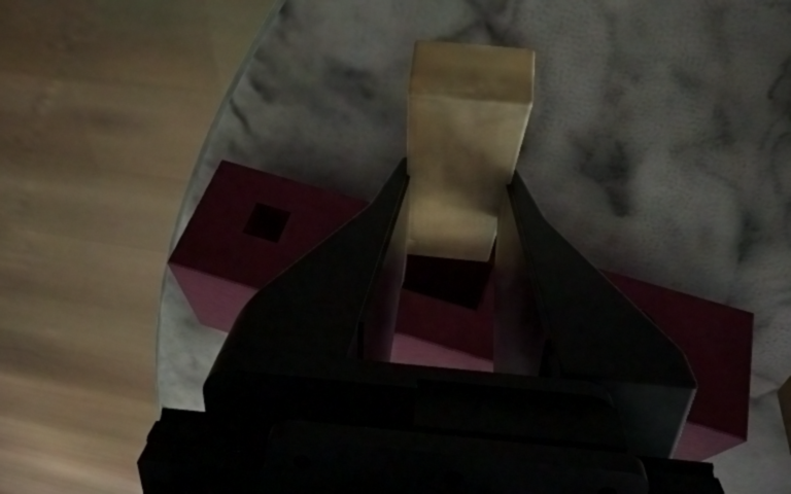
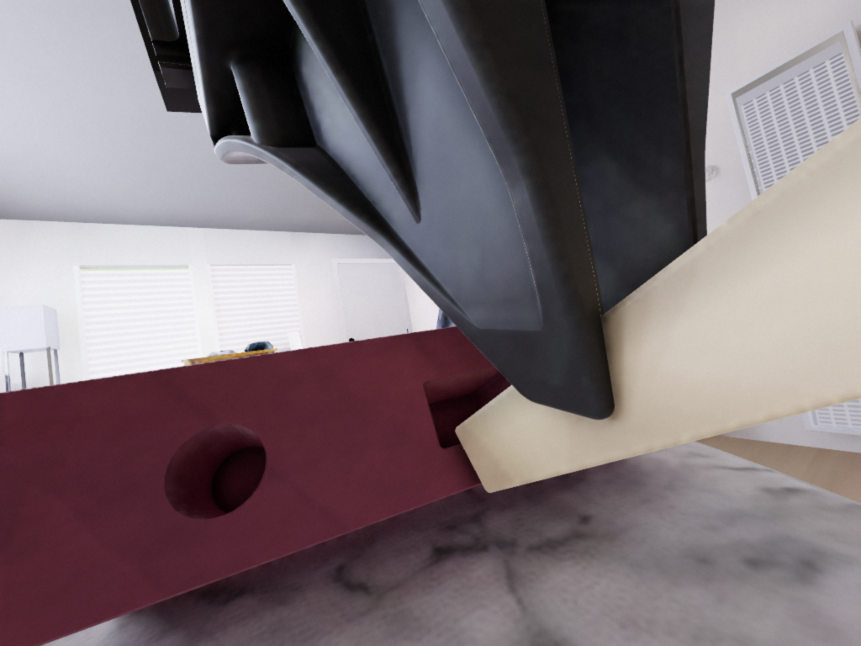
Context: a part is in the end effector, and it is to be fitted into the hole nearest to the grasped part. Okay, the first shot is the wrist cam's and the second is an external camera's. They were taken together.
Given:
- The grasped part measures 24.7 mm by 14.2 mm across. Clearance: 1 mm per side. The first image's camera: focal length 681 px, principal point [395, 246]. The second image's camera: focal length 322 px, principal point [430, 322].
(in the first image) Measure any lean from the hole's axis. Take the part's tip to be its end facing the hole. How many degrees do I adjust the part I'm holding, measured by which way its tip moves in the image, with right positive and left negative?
-2.5°
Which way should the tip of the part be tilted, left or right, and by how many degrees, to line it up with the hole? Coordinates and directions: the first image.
Left, 2.5 degrees
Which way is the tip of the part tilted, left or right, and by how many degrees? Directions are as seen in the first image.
Right, 2.5 degrees
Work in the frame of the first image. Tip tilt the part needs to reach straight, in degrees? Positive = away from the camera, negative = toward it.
-3.3°
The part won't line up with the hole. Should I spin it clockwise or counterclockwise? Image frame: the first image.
Spin it 10.7° clockwise.
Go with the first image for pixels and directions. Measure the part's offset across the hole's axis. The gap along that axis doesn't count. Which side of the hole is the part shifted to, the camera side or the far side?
The far side, 10 mm.
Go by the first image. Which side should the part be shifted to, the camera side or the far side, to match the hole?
The camera side, 10 mm.
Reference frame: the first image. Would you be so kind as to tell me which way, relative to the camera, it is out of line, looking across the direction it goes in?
Away from the camera
